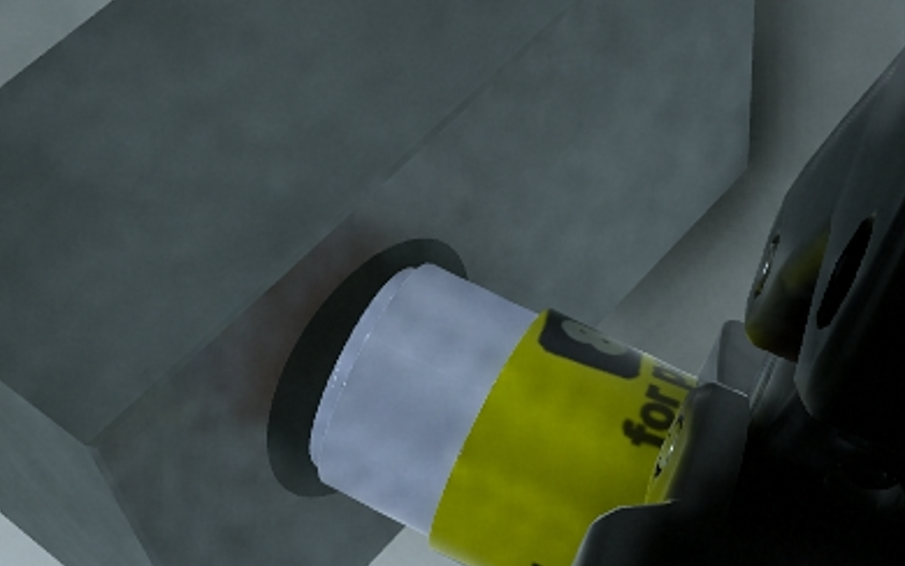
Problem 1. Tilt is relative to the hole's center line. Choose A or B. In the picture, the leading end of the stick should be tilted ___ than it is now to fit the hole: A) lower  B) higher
B
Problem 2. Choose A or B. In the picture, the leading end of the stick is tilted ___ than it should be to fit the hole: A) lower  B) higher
A
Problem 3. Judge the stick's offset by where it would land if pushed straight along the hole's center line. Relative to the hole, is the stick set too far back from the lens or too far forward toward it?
Too far forward toward the lens, 9.7 mm.
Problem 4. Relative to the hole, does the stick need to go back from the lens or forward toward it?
Back from the lens, 9.7 mm.
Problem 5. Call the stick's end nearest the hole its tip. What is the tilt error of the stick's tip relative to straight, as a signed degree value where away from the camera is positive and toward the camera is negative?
-18°
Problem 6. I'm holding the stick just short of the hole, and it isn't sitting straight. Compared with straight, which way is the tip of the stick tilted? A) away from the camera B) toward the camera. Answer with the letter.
B
